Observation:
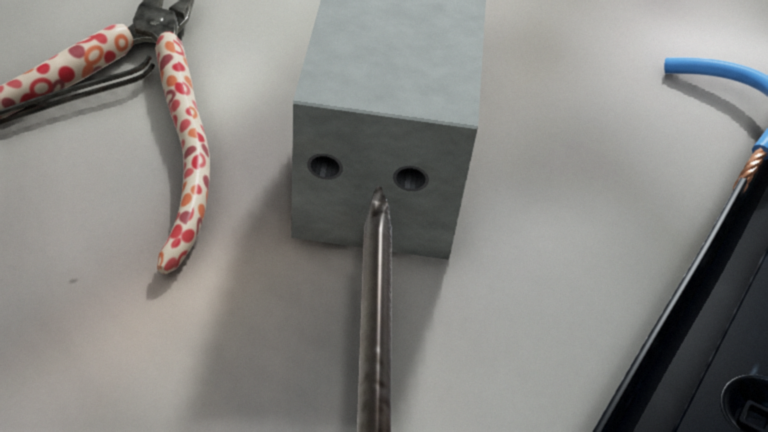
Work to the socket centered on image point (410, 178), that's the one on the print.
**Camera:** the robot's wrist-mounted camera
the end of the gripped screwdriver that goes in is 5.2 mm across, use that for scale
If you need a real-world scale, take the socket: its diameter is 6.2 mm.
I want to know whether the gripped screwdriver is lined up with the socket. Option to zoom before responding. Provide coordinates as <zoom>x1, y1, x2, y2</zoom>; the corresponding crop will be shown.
<zoom>250, 30, 480, 260</zoom>
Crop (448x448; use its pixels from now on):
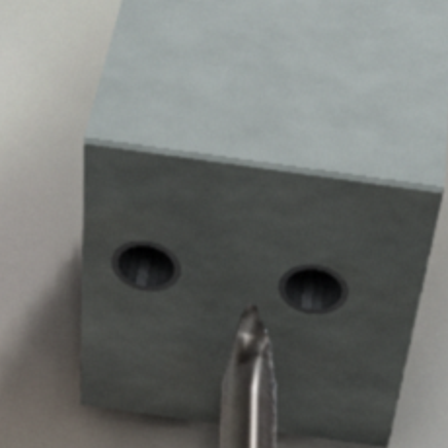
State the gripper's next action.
Tilt the gripped screwdriver's tail end 6° left and 4° away from the camera, pivoting on its leading end. Move the gripped screwdriver 6.1 mm right and 7.3 mm away from the camera. Then slide it straight in.
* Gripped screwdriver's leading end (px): [250, 308]
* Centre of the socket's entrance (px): [313, 289]
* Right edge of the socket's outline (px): [342, 293]
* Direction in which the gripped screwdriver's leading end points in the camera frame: [0.01, -0.69, 0.73]
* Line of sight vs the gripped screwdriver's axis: 42°
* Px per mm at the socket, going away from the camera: 6.6
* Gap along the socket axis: 11.2 mm
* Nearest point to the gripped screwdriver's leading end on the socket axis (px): [303, 366]
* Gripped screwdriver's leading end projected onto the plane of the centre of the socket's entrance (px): [263, 232]
